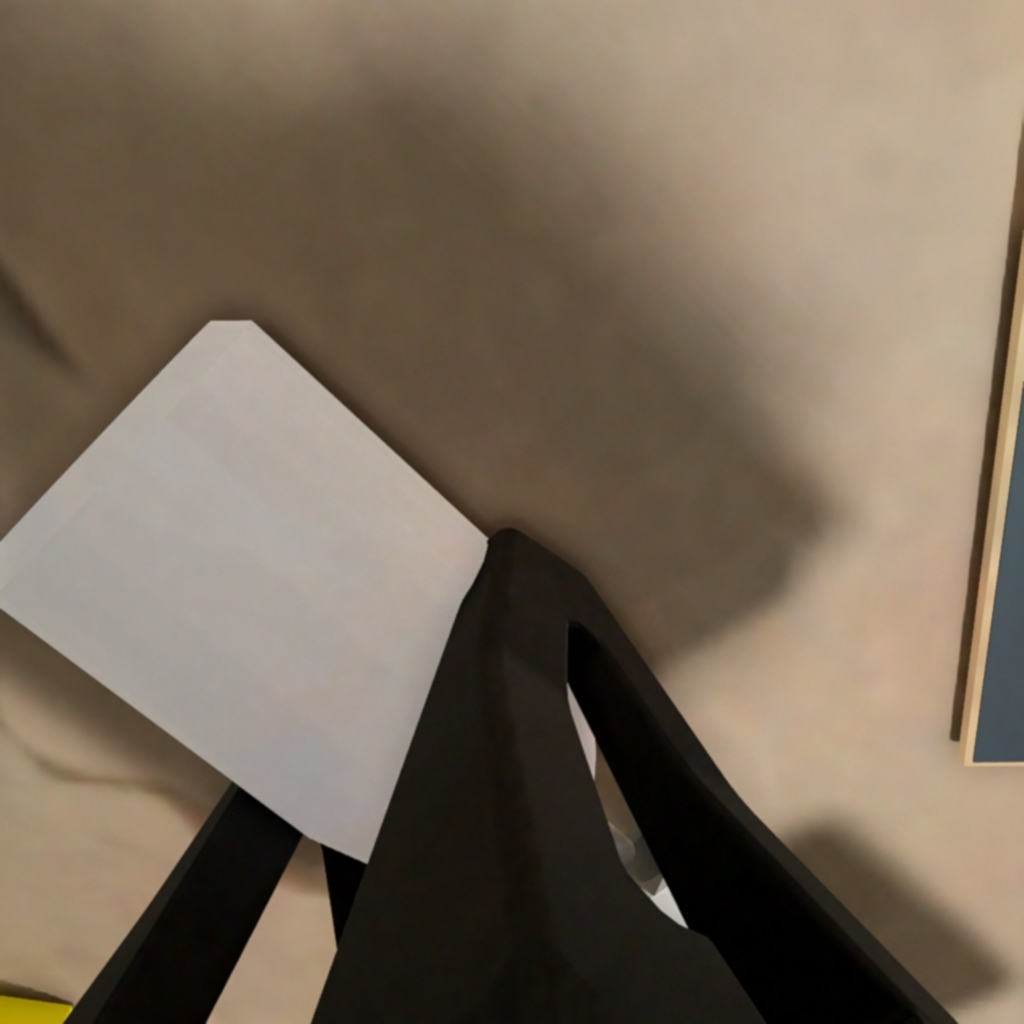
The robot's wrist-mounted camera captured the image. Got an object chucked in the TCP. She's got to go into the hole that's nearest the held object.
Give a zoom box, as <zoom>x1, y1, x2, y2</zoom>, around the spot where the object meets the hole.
<zoom>530, 800, 720, 990</zoom>
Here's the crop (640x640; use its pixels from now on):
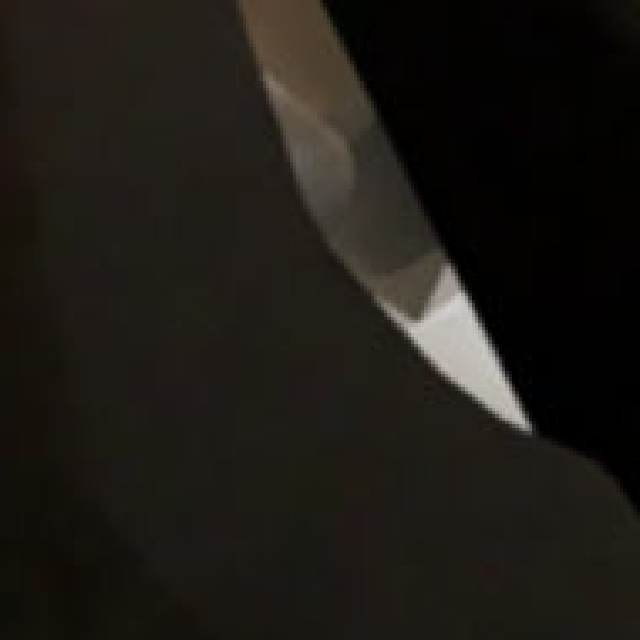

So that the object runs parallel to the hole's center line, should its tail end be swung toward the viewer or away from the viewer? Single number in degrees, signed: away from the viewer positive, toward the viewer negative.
0

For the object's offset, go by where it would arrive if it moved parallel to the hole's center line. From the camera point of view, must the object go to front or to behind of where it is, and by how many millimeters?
To front, 4.3 mm

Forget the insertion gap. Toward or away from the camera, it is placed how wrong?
Too far away from the camera

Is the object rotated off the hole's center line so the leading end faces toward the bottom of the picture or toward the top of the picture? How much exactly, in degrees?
0°

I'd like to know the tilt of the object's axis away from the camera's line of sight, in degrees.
56°

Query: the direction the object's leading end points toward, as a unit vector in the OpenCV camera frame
[0.69, 0.65, 0.30]

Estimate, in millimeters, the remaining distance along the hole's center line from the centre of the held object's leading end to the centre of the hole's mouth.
0.5 mm

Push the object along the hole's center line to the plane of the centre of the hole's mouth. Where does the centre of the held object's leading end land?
(292, 219)
